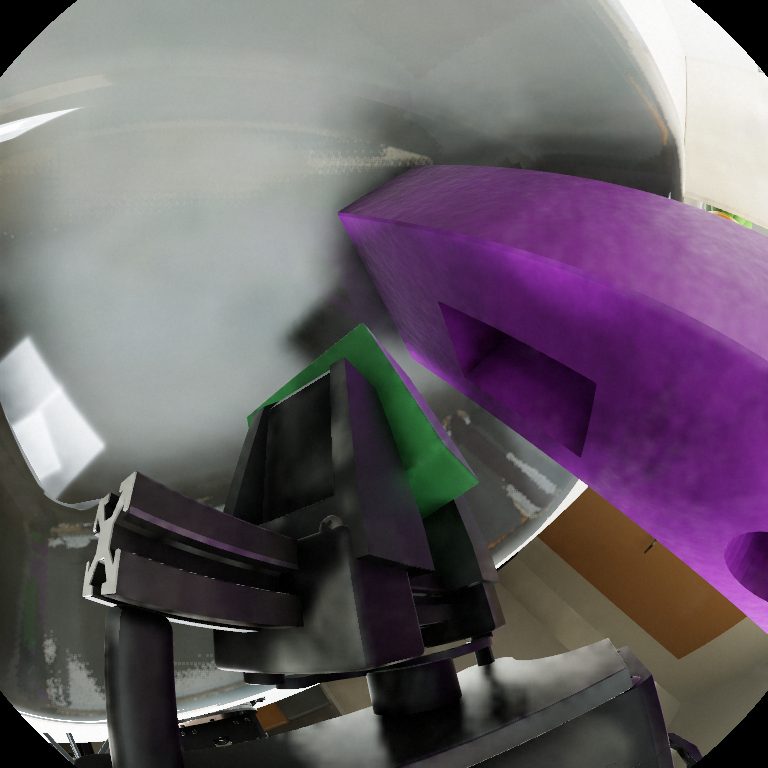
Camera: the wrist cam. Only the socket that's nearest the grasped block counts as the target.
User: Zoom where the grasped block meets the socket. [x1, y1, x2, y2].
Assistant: [210, 110, 660, 560]
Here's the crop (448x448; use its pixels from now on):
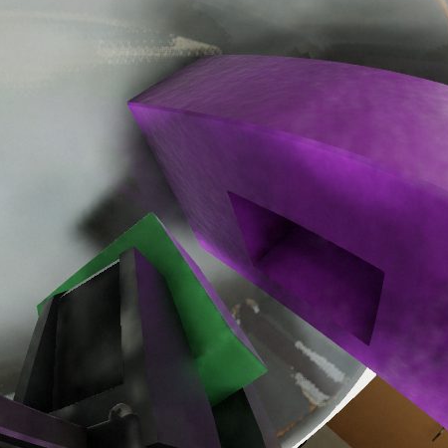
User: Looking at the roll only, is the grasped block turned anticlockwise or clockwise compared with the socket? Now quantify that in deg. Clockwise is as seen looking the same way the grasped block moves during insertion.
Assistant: 2° clockwise
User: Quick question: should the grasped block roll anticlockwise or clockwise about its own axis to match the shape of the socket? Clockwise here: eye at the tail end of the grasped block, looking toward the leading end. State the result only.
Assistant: anticlockwise
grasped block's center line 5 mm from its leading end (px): (192, 302)
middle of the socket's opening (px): (302, 268)
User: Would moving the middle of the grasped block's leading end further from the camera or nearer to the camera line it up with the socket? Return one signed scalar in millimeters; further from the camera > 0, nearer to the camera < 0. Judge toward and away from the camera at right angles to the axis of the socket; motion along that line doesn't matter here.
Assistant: -1
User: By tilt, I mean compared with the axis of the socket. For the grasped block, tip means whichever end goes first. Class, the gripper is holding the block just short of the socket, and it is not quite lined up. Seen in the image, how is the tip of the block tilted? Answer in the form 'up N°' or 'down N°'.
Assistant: down 7°
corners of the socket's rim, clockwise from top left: (226, 189), (385, 272), (369, 346), (253, 266)
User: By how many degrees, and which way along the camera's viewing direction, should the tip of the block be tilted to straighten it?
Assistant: 14° away from the camera
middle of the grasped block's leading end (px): (210, 289)
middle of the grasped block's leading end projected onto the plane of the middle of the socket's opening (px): (268, 235)
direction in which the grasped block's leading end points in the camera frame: [0.79, -0.60, -0.12]
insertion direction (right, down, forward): [0.74, -0.65, 0.15]
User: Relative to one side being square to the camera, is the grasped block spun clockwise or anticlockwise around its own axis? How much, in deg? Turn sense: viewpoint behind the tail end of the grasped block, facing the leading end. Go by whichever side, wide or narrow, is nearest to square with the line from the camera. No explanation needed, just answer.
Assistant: 36° anticlockwise
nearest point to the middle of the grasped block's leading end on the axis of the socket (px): (244, 325)
